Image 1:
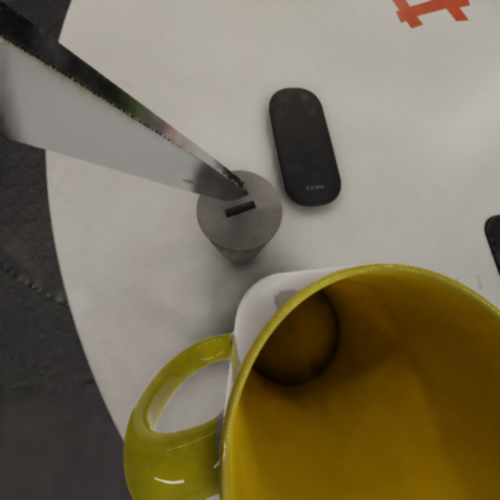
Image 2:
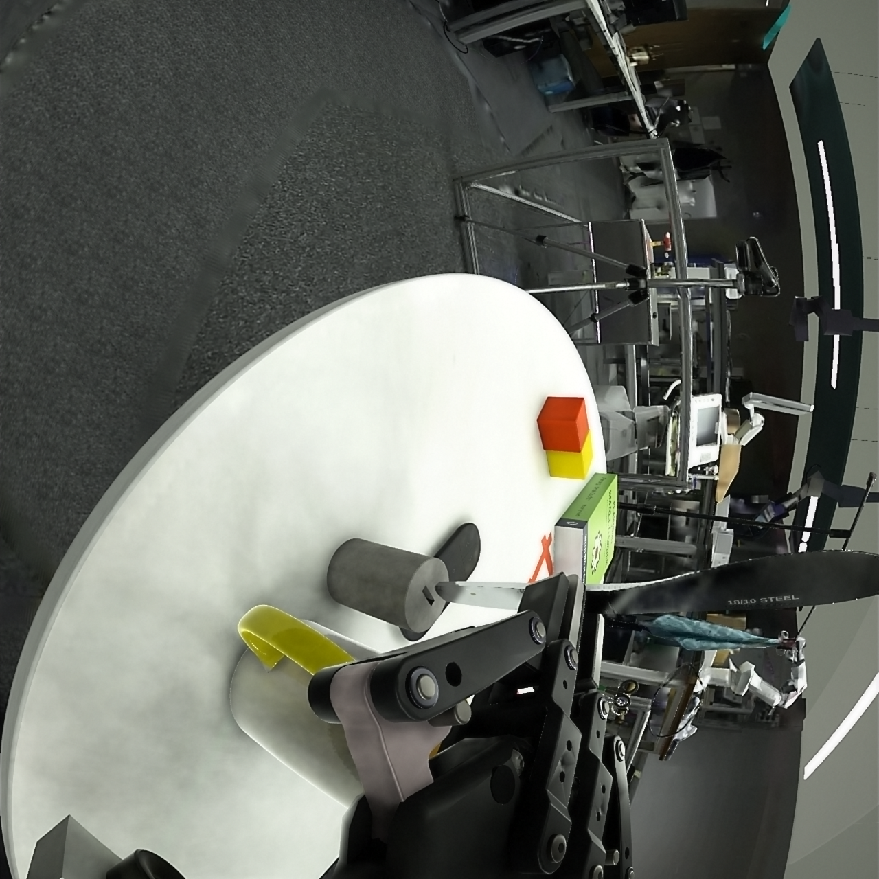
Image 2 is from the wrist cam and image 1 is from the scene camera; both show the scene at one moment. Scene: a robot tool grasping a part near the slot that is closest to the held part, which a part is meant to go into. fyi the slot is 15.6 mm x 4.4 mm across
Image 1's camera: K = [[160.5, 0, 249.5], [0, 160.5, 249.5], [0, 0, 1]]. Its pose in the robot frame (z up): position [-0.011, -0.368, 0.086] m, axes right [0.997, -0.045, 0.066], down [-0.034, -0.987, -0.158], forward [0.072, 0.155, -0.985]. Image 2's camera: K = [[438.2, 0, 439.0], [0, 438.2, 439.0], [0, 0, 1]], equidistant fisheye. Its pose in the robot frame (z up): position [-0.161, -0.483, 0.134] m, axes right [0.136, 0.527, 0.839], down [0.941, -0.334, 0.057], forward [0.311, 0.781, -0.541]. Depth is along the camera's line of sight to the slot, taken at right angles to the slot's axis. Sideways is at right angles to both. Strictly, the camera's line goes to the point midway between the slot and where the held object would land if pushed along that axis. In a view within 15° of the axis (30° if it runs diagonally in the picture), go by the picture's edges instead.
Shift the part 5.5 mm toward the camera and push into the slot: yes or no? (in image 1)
No. Swing the part's back end 23 degrees right and 18 degrees away from the camera, pivoting on its leading end. Turn it 9 degrees counterclockwise, as seen from its back end. Then make that move, and push it straight in.
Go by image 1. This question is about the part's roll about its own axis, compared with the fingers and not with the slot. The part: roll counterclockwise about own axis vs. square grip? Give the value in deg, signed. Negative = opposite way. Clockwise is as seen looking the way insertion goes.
0
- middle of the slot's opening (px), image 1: [240, 208]
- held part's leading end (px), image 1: [239, 194]
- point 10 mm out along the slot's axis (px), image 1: [240, 199]
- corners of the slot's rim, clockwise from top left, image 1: [224, 210], [253, 200], [256, 207], [227, 217]
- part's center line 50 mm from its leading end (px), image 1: [137, 148]
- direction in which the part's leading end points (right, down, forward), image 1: [0.34, -0.14, 0.93]
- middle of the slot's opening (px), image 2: [428, 595]
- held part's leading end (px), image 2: [439, 591]
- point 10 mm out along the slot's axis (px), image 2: [443, 600]
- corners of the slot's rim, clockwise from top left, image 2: [425, 584], [434, 600], [431, 606], [421, 591]
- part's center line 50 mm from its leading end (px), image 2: [497, 595]
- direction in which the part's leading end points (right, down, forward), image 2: [-0.54, 0.24, 0.81]
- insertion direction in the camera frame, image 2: [-0.84, -0.06, 0.54]
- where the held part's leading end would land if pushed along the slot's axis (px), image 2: [433, 589]
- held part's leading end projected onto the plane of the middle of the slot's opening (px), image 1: [239, 198]
